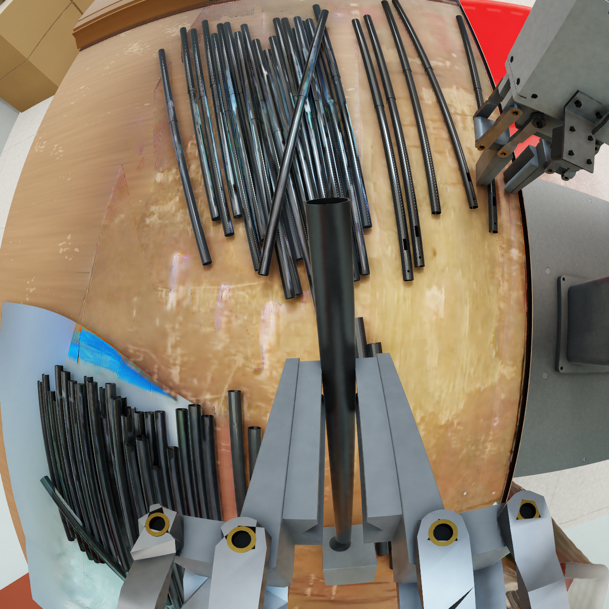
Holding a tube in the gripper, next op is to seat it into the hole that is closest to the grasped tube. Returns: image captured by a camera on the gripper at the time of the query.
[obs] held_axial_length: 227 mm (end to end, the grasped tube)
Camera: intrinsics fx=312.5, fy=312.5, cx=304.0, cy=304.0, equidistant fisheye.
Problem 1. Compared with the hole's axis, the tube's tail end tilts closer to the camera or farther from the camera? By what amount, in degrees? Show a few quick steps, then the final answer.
Leading end at (343, 537)
50 mm back along its center line: (343, 514)
If it were straight, that would be at (342, 504)
The difference has a component of 9.5 px closer to the camera
At about 1.27 px/mm, that's 9.5 / 1.27 = 7.5 mm
Its tail end leans asin(7.5 / 50) = 9° that way, so its leading end points farther from the camera
Final answer: 9° closer
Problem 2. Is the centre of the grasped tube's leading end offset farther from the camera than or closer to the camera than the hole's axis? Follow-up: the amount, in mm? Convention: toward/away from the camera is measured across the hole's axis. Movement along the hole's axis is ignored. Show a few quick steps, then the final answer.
Leading end at (343, 537), hole at (340, 543)
Gap along the axis ≈ 17.8 mm
Pushed straight in, it lands at (343, 547)
Its miss has a component of 4.1 px closer to the camera
Scale that way ≈ 1.05 px/mm
Offset = 4.1 / 1.05 = 3.9 mm
Final answer: 3.9 mm closer
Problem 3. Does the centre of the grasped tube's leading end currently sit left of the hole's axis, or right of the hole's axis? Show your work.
Leading end at (343, 537), hole at (340, 543)
Gap along the axis ≈ 17.8 mm
Pushed straight in, it lands at (343, 547)
Its miss has a component of 3.5 px right
Scale that way ≈ 1.28 px/mm
Offset = 3.5 / 1.28 = 2.7 mm
Final answer: right
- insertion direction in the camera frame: [0.10, 0.93, 0.34]
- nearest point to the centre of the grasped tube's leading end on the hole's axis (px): (339, 533)
